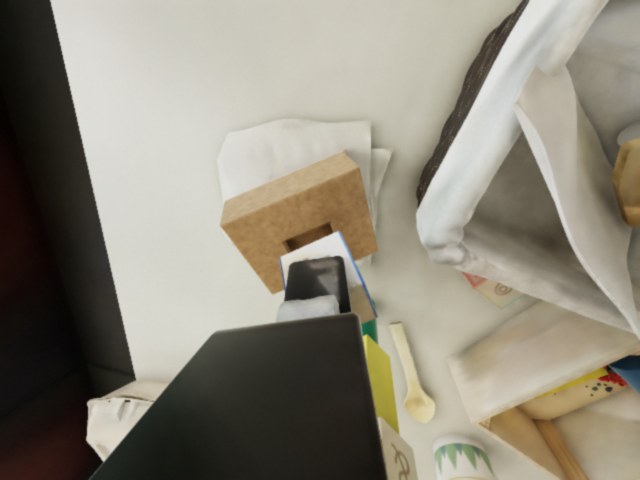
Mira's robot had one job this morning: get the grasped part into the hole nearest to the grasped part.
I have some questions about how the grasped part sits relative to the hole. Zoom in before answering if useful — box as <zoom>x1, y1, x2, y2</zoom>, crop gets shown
<zoom>220, 120, 440, 340</zoom>
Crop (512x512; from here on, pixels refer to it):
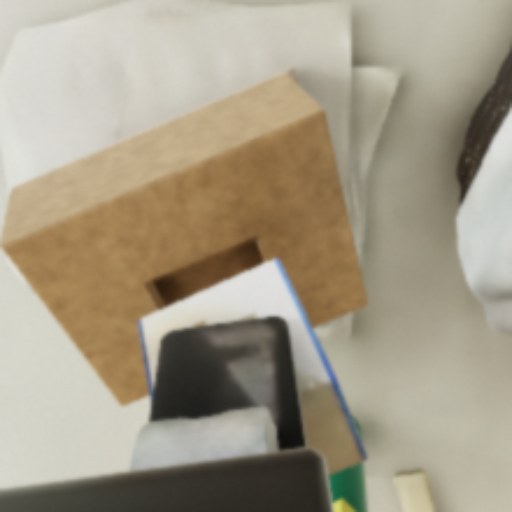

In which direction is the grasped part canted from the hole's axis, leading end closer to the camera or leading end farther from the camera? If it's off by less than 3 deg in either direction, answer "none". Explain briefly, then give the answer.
Leading end at [232, 332]
10 mm back along its center line: [244, 368]
If it were straight, that would be at [243, 365]
The difference has a component of 3.5 px farther from the camera
At about 3.5 px/mm, that's 3.5 / 3.5 = 1.0 mm
Its tail end leans asin(1.0 / 10) = 6° that way, so its leading end points closer to the camera
Answer: closer

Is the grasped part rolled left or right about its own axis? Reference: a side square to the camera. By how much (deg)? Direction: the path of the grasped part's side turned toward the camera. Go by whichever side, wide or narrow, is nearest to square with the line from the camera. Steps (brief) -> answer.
Across its leading end, its midline runs from [168, 360] to [297, 303]
Square to the camera, that would run from [164, 354] to [299, 309]
So it's rolled about 8° left
Answer: left, 8 deg

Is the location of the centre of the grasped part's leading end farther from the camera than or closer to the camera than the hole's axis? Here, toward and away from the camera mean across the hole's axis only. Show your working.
Leading end at [232, 332], hole at [220, 302]
Gap along the axis ≈ 29.2 mm
Pushed straight in, it lands at [206, 256]
Its miss has a component of 48.1 px closer to the camera
Scale that way ≈ 3.03 px/mm
Offset = 48.1 / 3.03 = 15.9 mm
Answer: closer

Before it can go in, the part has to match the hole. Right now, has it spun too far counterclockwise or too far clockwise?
counterclockwise

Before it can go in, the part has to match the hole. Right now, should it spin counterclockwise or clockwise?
clockwise

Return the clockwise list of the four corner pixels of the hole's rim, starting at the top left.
[143, 283], [257, 235], [288, 319], [188, 361]

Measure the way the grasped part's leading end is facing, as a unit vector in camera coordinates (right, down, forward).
[-0.24, -0.65, 0.72]

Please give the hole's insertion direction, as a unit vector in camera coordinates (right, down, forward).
[-0.22, -0.58, 0.79]
